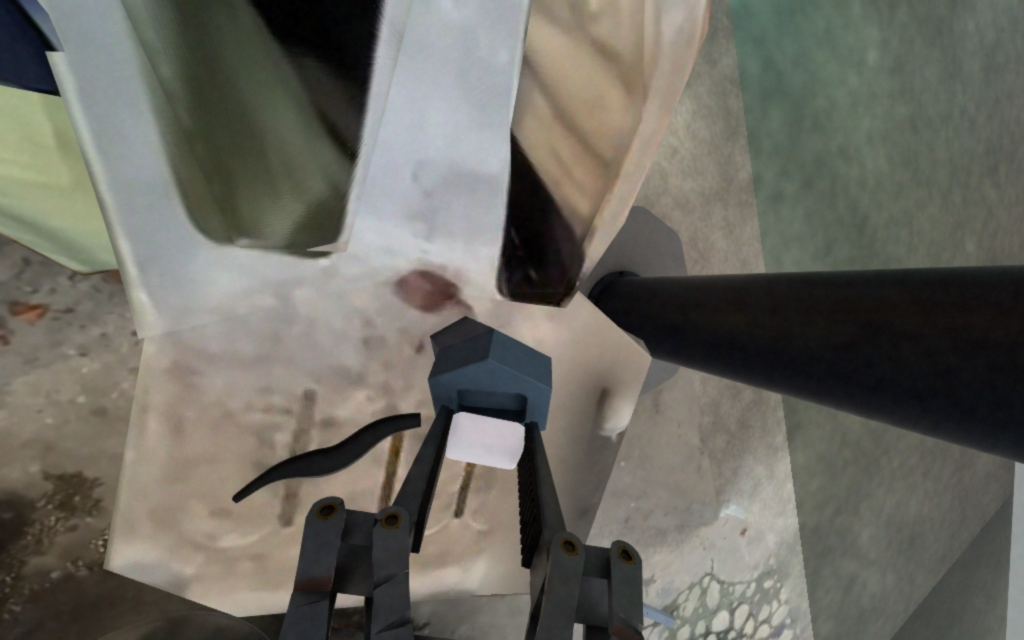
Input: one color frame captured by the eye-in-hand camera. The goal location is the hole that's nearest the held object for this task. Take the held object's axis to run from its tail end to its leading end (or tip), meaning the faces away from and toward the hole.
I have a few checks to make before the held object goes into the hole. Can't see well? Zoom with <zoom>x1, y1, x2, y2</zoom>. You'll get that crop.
<zoom>450, 320, 590, 460</zoom>
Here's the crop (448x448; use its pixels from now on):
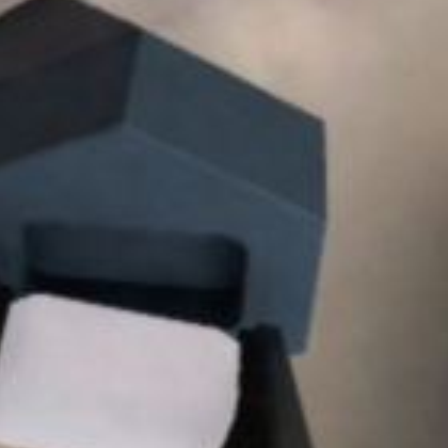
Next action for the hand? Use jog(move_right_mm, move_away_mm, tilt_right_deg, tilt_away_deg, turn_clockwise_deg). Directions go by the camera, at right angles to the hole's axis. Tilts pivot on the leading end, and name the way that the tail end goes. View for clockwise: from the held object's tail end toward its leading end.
jog(-0.3, -2.8, -1, 0, -12)
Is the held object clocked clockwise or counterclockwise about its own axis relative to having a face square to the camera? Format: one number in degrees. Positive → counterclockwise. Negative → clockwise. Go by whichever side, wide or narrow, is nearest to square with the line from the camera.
-6
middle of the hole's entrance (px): (127, 278)
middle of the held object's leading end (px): (118, 344)
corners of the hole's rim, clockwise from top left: (2, 217), (250, 236), (242, 334), (17, 315)
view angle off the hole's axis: 55°
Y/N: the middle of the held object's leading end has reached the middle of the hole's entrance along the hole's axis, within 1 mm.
no
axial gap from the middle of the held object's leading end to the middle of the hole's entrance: 11.6 mm
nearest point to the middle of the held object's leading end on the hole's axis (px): (118, 334)
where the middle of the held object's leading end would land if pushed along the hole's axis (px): (127, 287)
